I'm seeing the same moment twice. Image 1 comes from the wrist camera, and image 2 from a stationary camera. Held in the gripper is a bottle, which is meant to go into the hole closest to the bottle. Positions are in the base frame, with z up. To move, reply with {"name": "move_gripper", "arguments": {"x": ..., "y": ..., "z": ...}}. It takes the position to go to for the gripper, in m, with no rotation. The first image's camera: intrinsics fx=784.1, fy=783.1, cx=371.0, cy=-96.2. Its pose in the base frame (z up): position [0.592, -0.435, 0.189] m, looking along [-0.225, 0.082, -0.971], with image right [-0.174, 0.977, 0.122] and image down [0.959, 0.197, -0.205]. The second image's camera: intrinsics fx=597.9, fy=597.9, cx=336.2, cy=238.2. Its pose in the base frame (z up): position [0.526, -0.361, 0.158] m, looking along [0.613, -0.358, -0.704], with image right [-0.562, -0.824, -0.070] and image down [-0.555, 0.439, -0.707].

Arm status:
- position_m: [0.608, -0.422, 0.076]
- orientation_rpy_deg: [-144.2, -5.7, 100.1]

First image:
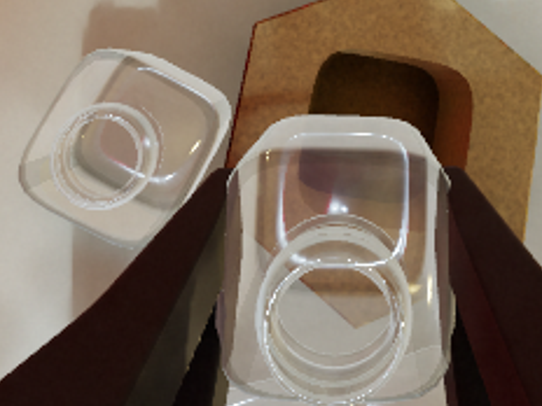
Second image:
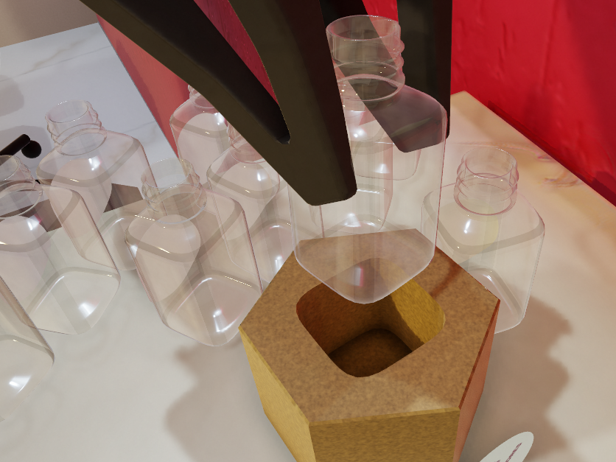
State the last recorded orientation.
[-144.2, -5.7, 100.1]
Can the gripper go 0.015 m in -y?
{"name": "move_gripper", "arguments": {"x": 0.608, "y": -0.437, "z": 0.076}}
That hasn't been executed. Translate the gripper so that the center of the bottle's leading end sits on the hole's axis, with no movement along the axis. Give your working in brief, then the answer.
Now at [0.608, -0.422, 0.076]
Move by [-0.011, 0.007, 0.000]
x: 0.608 - 0.011 = 0.597
y: -0.422 + 0.007 = -0.415
z: 0.076 + 0.000 = 0.076
So: {"name": "move_gripper", "arguments": {"x": 0.597, "y": -0.415, "z": 0.076}}
